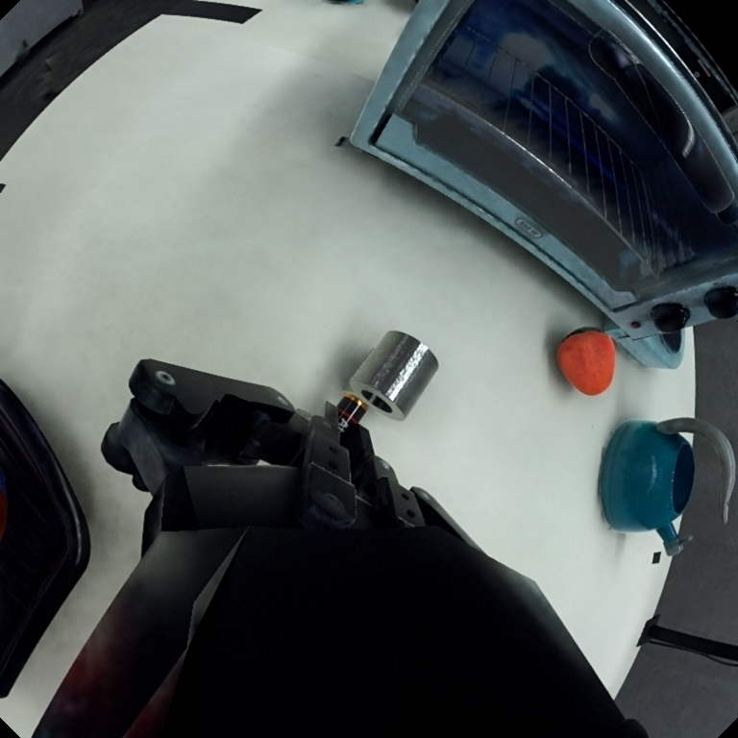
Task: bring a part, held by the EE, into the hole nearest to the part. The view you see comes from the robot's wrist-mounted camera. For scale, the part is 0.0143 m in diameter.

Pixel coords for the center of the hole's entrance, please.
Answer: [376, 401]
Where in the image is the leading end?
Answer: [357, 400]
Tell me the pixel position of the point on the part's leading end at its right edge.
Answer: [368, 408]
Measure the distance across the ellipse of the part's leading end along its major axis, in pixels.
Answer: 28 px
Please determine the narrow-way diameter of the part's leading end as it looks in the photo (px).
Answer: 7 px
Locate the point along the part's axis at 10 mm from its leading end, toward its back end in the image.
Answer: [345, 416]
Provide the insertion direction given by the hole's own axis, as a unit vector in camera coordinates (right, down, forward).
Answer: [0.56, -0.76, 0.32]
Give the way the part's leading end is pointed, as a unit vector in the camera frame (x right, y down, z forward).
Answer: [0.55, -0.77, 0.32]
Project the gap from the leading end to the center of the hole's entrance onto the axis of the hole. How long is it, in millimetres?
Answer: 6.7 mm
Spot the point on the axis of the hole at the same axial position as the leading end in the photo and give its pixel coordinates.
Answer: [369, 411]
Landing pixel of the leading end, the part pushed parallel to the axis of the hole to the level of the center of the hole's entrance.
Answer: [364, 390]
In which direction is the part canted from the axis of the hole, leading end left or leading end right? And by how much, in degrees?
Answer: left, 1 degree
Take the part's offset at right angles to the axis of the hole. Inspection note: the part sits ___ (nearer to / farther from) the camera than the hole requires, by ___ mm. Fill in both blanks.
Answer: Nearer to, 4.4 mm
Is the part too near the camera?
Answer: Yes
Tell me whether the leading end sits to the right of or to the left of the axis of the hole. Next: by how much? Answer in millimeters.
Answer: left, 8.4 mm
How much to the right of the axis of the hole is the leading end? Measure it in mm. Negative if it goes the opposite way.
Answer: -8.4
